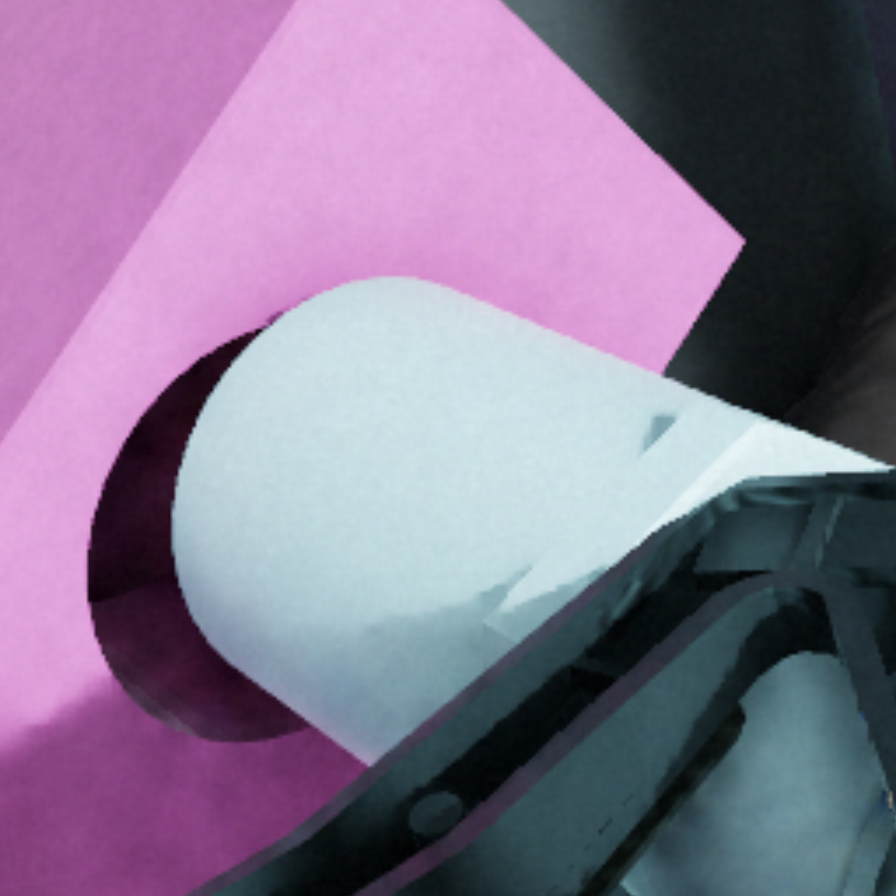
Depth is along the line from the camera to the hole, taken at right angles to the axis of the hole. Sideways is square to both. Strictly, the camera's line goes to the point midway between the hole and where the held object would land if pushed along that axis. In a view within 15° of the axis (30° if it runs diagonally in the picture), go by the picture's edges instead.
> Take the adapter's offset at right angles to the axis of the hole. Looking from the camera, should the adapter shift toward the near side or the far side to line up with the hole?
Near side

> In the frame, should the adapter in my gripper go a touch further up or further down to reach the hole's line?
down
